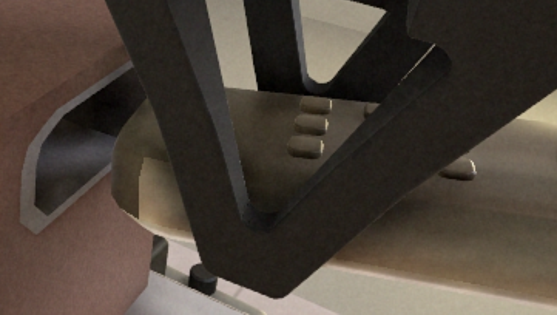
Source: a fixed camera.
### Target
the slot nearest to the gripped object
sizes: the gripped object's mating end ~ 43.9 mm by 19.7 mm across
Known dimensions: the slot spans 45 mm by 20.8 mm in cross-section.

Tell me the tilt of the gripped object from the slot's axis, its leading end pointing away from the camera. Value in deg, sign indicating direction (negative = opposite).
-6
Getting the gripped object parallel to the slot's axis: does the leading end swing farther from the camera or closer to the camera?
Farther
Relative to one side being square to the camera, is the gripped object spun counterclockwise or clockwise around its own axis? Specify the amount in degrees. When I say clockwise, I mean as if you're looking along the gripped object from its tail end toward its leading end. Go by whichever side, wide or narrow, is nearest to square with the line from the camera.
25° counterclockwise
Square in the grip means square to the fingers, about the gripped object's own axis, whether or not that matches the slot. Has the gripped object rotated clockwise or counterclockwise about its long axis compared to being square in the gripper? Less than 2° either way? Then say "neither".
Clockwise
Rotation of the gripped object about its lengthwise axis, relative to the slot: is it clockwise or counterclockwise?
Clockwise
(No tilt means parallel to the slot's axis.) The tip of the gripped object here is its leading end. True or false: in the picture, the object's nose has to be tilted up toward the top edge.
True
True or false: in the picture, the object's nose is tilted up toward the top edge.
False
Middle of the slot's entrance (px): [97, 134]
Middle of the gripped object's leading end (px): [126, 142]
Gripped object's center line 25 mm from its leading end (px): [249, 159]
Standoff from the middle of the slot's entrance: 6.7 mm
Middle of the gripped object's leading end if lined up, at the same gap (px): [125, 144]
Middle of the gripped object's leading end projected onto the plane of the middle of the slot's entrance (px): [98, 132]
